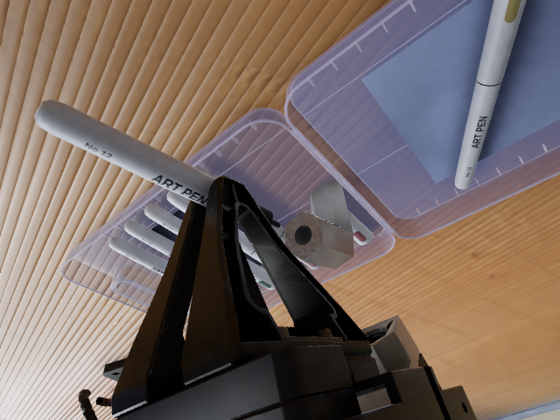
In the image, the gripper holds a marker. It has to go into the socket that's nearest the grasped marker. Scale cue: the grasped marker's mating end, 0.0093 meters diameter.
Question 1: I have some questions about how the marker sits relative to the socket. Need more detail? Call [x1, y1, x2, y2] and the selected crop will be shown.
[260, 180, 360, 280]
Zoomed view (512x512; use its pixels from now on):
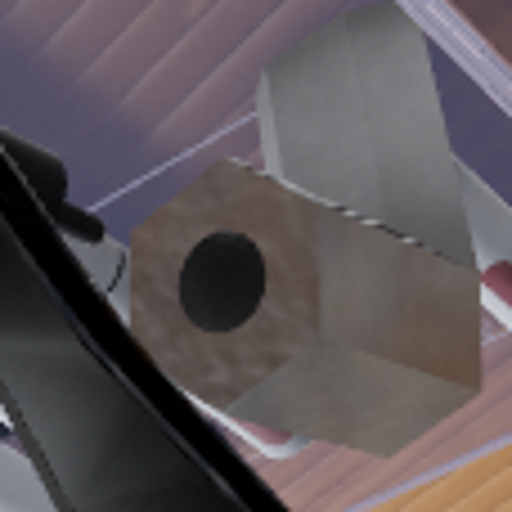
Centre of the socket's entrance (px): (221, 281)
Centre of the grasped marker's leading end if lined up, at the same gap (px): (66, 226)
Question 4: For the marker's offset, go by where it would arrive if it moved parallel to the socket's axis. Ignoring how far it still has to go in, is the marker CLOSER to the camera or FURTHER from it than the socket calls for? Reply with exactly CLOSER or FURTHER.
CLOSER
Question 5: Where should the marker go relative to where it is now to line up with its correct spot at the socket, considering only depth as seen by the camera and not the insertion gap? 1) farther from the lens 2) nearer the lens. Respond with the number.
1
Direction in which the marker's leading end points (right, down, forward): [0.67, 0.34, 0.66]
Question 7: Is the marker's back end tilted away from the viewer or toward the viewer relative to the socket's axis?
Away
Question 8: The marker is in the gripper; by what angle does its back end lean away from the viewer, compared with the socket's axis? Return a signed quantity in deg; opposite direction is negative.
9
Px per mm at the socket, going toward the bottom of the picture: 9.9
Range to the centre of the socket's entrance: 19.8 cm
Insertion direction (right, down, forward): [0.58, 0.24, 0.77]
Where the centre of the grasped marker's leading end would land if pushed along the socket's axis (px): (255, 290)
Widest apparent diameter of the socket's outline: 104 px
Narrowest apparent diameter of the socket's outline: 85 px
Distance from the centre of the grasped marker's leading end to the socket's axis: 4 mm
